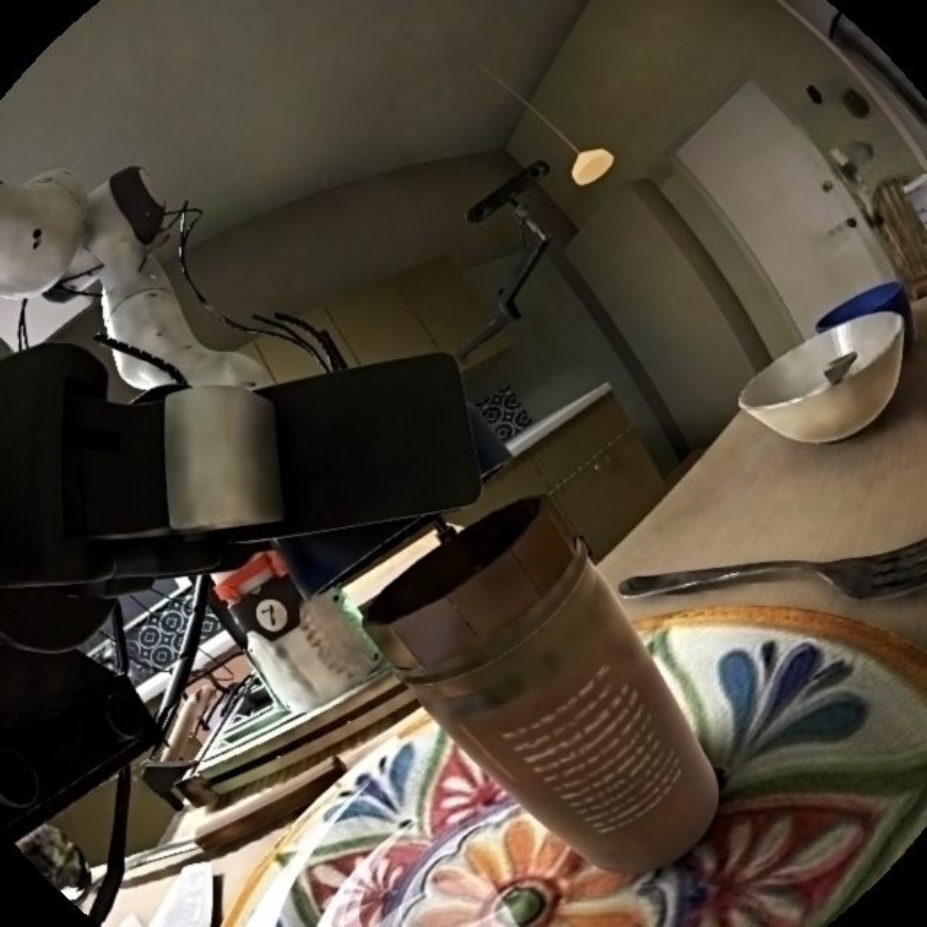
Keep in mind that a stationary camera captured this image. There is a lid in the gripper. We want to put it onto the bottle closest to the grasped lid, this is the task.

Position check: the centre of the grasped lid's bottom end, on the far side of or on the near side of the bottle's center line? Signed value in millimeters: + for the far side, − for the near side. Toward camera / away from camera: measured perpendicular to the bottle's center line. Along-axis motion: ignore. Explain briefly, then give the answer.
Bottom at (411, 531), bottle at (451, 555)
Gap along the axis ≈ 8.0 mm
Pushed straight on, it lands at (433, 564)
Its miss has a component of 2.8 px to the far side
Scale that way ≈ 0.92 px/mm
Offset = 2.8 / 0.92 = 3.0 mm
So: 3.0
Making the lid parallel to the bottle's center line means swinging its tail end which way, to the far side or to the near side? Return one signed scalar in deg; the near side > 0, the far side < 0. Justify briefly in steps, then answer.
If it were straight, the lid would be seen about 85° from end-on
It's seen about 92° from end-on
Its tail end leans 92 - 85 = 7° to the far side, so its bottom points to the near side
So: 7
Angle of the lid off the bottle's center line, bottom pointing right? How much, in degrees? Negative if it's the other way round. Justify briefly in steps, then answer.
Bottom at (411, 531)
10 mm back along its center line: (383, 491)
If it were straight, that would be at (384, 490)
The difference has a component of 1.4 px left
At about 4.89 px/mm, that's 1.4 / 4.89 = 0.3 mm
Its tail end leans asin(0.3 / 10) = 2° that way, so its bottom points right
So: 2
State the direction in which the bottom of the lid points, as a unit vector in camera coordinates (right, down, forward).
[0.58, 0.81, -0.10]
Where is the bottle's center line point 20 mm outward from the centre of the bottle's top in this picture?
(395, 470)
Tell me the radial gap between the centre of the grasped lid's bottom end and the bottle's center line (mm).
5.0
